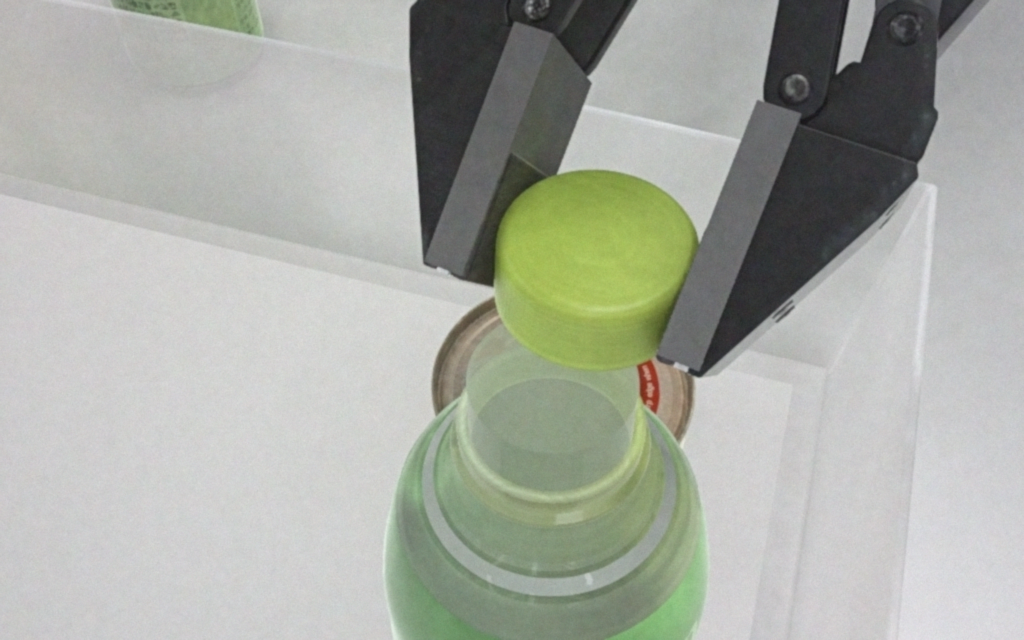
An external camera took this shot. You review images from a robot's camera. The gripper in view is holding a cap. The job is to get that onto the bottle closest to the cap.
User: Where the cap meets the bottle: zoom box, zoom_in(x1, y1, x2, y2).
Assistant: zoom_in(400, 200, 790, 590)
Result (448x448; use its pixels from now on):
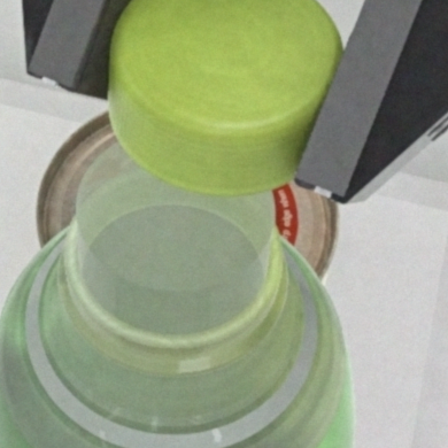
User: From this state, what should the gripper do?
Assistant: Shift the cap 5.2 mm left and 13.5 mm toward the camera. Then slide it straight on.
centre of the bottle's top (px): (174, 205)
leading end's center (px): (221, 104)
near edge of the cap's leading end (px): (216, 196)
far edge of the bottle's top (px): (180, 127)
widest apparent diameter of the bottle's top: 200 px
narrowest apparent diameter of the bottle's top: 162 px
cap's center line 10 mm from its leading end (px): (227, 53)
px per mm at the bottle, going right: 7.8
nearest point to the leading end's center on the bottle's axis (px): (175, 184)
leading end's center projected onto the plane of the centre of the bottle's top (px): (219, 126)
